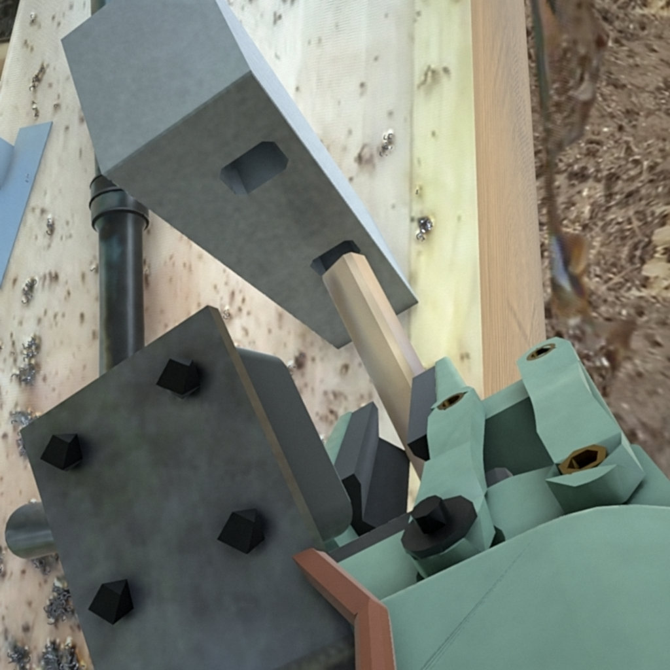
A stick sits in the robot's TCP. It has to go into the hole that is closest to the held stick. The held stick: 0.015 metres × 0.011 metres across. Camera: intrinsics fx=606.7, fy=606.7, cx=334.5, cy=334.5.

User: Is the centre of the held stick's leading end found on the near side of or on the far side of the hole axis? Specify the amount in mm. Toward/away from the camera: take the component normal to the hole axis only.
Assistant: near side, 3.7 mm
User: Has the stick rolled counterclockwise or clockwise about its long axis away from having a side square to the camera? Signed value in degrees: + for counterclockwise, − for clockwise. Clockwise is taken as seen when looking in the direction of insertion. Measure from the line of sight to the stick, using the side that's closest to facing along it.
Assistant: +32
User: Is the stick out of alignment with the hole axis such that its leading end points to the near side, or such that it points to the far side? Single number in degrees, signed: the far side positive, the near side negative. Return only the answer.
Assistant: 0
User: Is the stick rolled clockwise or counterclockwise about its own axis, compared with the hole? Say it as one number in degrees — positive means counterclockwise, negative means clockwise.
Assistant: +23
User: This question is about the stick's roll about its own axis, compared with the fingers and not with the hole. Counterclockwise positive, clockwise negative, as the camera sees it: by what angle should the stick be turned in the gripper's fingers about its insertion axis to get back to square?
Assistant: -20°
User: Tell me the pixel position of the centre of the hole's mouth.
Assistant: (335, 258)
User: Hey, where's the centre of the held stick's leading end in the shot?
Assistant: (343, 268)
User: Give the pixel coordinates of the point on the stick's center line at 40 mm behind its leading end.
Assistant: (393, 366)
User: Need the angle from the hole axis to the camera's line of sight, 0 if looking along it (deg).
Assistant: 58°
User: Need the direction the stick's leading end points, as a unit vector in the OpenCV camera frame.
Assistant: [-0.39, -0.82, 0.42]
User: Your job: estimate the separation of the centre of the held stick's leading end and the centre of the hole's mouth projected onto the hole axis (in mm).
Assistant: 7.2 mm
